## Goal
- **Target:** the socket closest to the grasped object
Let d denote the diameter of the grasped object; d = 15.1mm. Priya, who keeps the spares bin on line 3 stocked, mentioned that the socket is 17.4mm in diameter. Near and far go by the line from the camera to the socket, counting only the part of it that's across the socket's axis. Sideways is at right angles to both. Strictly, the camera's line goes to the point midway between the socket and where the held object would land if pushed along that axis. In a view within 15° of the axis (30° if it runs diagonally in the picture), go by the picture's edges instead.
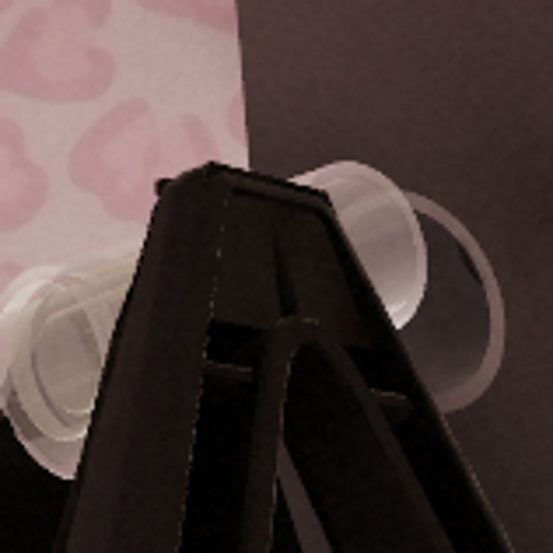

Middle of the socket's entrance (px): [409, 299]
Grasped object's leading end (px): [360, 246]
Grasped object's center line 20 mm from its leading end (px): [208, 306]
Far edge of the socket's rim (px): [348, 333]
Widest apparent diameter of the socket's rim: 200 px
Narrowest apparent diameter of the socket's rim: 143 px
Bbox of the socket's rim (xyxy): [334, 205, 490, 395]
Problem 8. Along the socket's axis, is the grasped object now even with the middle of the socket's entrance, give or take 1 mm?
No
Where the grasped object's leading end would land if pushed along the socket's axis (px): [396, 227]
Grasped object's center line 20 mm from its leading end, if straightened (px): [219, 321]
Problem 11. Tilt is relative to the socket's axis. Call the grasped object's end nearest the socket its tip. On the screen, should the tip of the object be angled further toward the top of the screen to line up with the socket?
Yes
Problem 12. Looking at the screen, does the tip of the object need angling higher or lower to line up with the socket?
Higher
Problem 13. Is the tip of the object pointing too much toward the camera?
Yes
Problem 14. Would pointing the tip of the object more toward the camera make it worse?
Yes
